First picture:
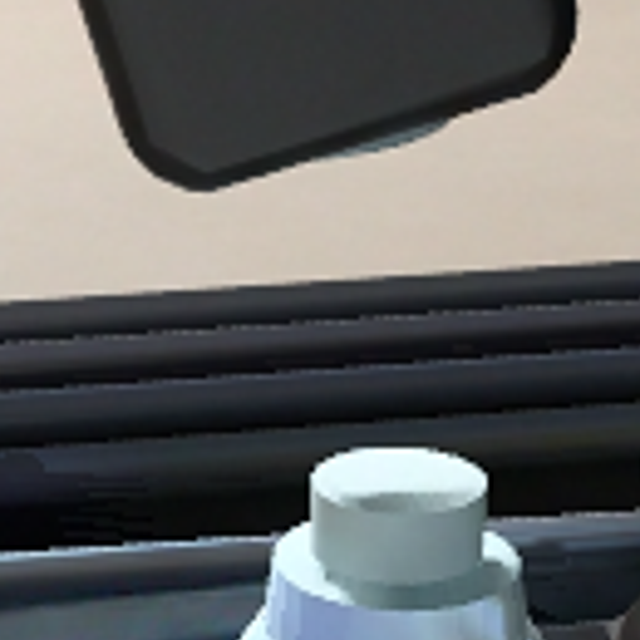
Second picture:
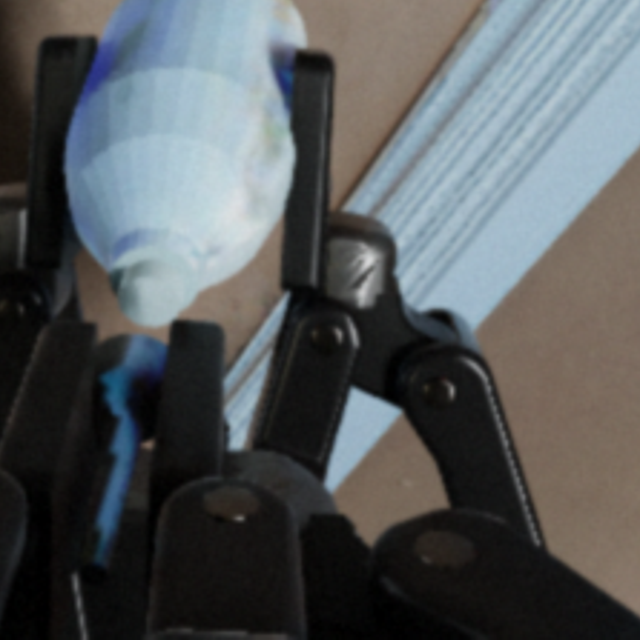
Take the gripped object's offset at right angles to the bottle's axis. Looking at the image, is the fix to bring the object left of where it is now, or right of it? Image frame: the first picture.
The fix is to bring it right.
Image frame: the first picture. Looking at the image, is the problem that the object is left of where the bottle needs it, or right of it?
It's left of it.
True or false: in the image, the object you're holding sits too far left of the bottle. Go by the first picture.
True
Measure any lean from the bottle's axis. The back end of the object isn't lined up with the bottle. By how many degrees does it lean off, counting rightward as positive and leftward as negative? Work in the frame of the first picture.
-8°
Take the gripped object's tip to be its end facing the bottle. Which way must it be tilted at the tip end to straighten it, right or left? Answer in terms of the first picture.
left
